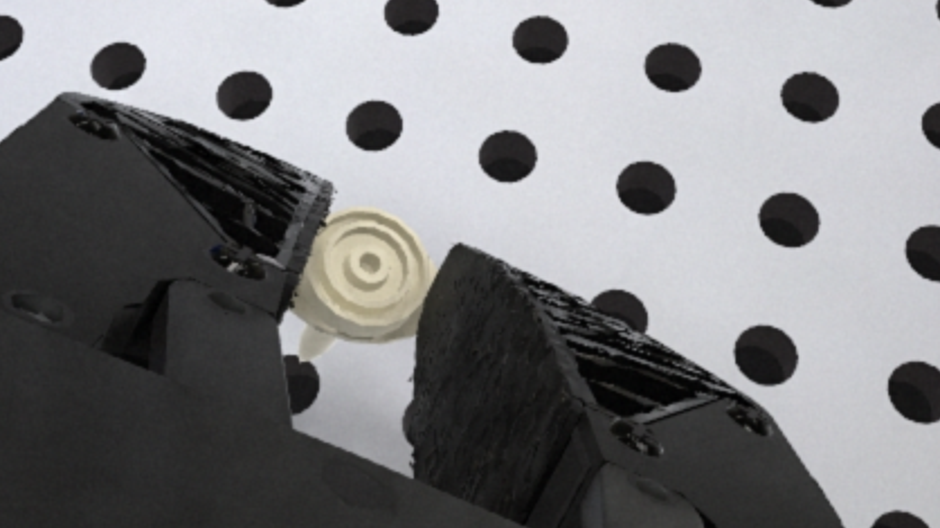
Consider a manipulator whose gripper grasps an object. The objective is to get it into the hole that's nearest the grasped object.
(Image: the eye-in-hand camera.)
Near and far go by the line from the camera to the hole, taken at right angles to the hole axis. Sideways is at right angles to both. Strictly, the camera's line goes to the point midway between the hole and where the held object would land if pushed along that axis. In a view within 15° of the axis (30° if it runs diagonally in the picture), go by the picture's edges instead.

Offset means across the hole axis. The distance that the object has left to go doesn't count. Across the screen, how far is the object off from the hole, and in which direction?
3.1 mm to the right
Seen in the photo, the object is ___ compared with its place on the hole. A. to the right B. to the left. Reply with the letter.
A
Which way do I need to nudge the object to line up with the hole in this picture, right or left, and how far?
Left, 3.1 mm
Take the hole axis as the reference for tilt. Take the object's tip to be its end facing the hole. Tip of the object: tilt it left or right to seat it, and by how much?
Right by 20°
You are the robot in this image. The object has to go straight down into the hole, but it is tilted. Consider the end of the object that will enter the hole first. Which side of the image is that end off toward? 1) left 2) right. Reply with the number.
1
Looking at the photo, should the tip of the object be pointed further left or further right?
It should be pointed further right.
